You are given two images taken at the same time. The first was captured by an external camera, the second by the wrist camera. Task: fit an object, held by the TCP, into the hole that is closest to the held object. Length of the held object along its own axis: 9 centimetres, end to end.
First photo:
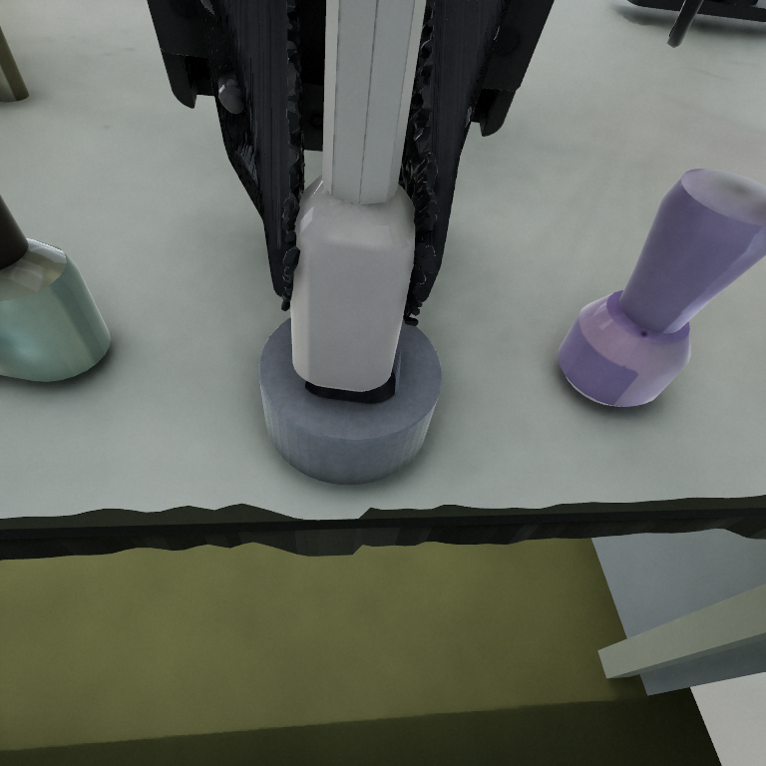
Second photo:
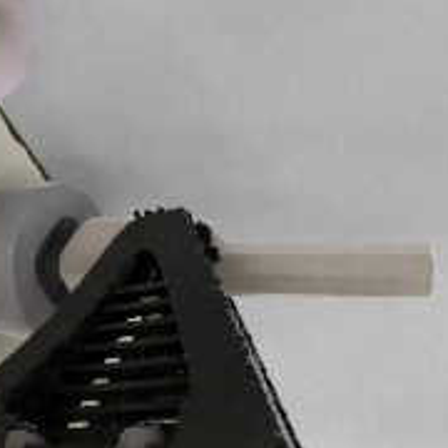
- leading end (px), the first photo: (344, 358)
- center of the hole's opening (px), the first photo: (352, 362)
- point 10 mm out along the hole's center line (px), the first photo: (355, 333)
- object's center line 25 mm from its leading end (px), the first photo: (352, 270)
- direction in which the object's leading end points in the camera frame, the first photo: [-0.12, 0.63, 0.77]
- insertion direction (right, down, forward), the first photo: [-0.11, 0.62, 0.77]
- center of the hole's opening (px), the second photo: (66, 264)
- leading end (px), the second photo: (84, 264)
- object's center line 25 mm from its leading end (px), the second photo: (163, 268)
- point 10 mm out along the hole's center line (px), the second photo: (96, 266)
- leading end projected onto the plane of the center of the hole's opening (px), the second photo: (73, 263)
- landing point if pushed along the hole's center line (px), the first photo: (343, 368)

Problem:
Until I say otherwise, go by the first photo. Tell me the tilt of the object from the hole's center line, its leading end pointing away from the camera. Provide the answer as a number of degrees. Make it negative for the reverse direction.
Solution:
0

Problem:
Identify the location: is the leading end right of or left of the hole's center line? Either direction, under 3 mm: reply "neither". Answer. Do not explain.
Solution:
neither

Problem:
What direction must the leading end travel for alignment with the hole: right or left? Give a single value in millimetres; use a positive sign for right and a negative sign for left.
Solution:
2.0

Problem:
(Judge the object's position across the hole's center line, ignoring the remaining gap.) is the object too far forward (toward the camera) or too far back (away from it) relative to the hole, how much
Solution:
too far forward, 2.1 mm

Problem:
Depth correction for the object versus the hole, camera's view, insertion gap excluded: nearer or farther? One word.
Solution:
farther

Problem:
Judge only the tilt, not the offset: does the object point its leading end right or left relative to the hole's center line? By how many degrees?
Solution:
1 degree left
